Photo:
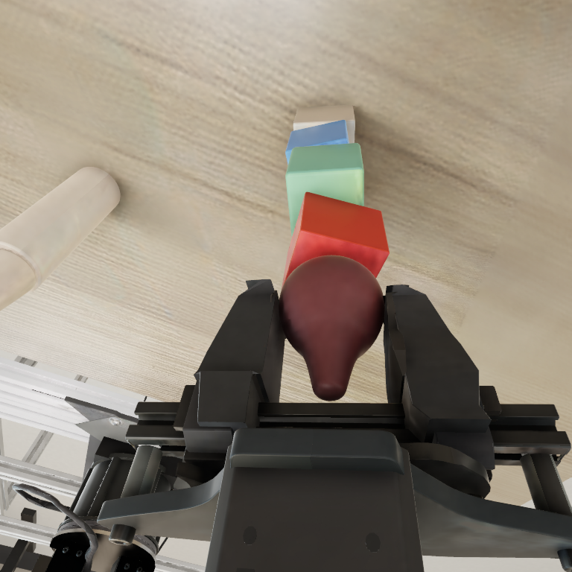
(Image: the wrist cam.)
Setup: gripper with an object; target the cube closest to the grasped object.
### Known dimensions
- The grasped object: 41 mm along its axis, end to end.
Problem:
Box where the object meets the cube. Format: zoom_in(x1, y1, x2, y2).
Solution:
zoom_in(210, 200, 480, 470)
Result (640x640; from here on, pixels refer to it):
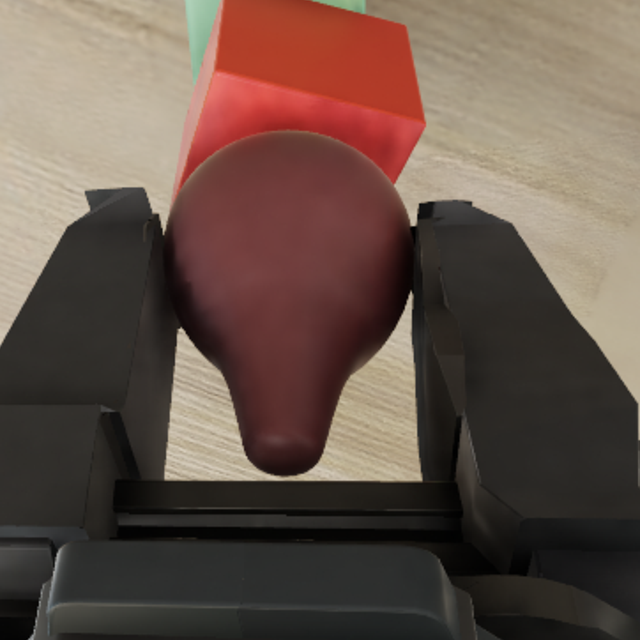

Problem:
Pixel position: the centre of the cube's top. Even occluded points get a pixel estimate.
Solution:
[288, 181]

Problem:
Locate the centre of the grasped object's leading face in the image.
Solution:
[287, 211]

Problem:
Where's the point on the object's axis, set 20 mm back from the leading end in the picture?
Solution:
[285, 318]

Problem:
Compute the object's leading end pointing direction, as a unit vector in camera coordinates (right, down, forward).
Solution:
[0.10, -0.65, 0.76]

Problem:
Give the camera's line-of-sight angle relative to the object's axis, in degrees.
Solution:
41

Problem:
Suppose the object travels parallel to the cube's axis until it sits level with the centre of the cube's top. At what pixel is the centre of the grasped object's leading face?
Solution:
[288, 182]

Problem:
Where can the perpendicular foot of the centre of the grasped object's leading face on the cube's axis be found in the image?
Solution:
[288, 210]

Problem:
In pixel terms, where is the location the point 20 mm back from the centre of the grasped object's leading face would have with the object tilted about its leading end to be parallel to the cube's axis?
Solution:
[286, 312]

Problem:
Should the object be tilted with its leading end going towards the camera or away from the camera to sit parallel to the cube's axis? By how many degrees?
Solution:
3 degrees away

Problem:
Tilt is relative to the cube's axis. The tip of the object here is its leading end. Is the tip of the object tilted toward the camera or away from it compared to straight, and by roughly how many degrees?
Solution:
Toward the camera, 3°

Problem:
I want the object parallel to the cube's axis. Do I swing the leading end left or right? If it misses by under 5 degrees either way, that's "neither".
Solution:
neither
